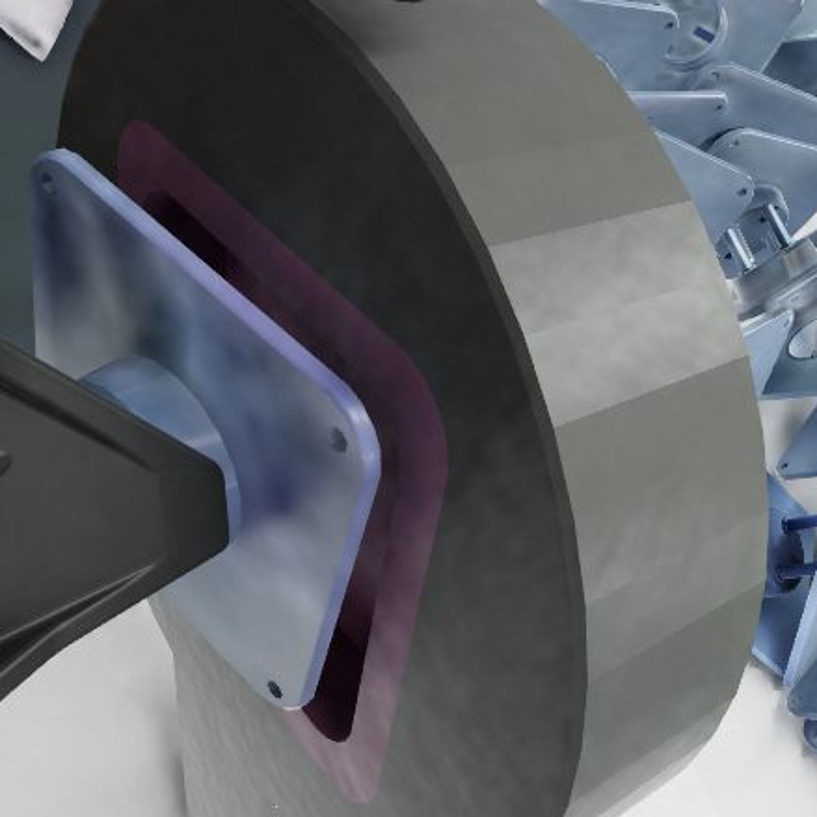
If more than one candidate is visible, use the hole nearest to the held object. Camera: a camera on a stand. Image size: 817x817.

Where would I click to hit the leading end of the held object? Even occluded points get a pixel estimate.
(188, 446)
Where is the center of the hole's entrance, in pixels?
(244, 472)
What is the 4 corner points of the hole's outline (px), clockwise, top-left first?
(139, 165), (409, 421), (344, 766), (145, 503)
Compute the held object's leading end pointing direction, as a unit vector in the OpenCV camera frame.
[0.65, -0.43, 0.62]
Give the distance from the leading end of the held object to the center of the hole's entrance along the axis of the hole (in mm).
9.8
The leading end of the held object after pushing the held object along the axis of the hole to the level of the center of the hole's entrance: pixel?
(249, 427)
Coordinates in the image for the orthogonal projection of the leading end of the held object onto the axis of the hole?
(185, 492)
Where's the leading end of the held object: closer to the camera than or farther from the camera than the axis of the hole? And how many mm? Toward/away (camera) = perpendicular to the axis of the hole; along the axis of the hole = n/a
6.6 mm closer
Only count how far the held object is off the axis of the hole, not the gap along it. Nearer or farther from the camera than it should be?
nearer
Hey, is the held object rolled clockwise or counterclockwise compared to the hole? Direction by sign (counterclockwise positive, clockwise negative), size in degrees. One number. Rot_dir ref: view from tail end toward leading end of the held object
-8
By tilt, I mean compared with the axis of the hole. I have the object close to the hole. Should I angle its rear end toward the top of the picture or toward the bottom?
Top
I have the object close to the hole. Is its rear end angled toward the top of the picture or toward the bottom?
Bottom
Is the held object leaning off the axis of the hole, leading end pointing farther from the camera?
Yes
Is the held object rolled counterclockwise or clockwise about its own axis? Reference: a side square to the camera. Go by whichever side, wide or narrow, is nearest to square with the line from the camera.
Counterclockwise
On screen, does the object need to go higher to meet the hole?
No
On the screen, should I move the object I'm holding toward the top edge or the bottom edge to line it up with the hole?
bottom
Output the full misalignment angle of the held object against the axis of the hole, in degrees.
11
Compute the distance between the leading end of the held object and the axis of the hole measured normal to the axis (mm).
9.0
